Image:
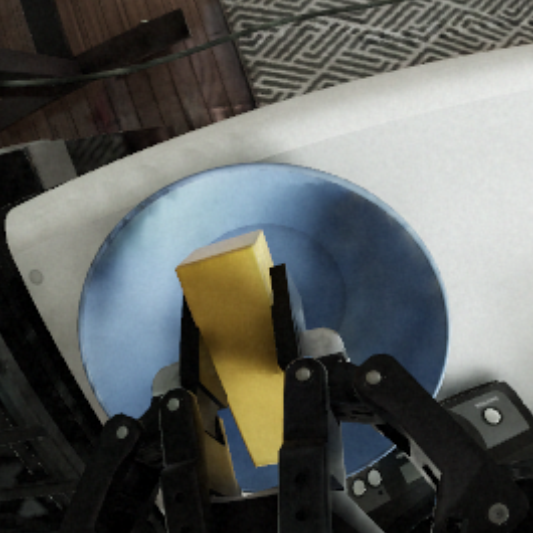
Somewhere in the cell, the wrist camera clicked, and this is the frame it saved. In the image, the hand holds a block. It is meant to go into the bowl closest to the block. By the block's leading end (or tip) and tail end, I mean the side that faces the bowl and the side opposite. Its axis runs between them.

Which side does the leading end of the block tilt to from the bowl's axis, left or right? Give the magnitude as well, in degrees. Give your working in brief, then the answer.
Leading end at [261, 337]
20 mm back along its center line: [255, 360]
If it were straight, that would be at [259, 364]
The difference has a component of 4.1 px left
At about 2.86 px/mm, that's 4.1 / 2.86 = 1.4 mm
Its tail end leans asin(1.4 / 20) = 4° that way, so its leading end points right
=> right, 4°
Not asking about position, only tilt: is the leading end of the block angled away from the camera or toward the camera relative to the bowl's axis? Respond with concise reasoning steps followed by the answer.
Leading end at [261, 337]
20 mm back along its center line: [255, 360]
If it were straight, that would be at [259, 364]
The difference has a component of 3.7 px toward the camera
At about 2.43 px/mm, that's 3.7 / 2.43 = 1.5 mm
Its tail end leans asin(1.5 / 20) = 4° that way, so its leading end points away from the camera
=> away
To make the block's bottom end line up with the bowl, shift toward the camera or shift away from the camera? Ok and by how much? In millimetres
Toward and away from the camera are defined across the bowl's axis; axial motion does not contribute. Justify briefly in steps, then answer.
Leading end at [261, 337], bowl at [263, 362]
Gap along the axis ≈ 12.5 mm
Pushed straight in, it lands at [261, 323]
Its miss has a component of 39.2 px toward the camera
Scale that way ≈ 2.06 px/mm
Offset = 39.2 / 2.06 = 19.0 mm
=> away, 19.0 mm
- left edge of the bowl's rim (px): [84, 352]
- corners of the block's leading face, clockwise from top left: [193, 249], [262, 228], [321, 414], [260, 428]
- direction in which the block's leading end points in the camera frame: [0.05, -0.30, 0.95]
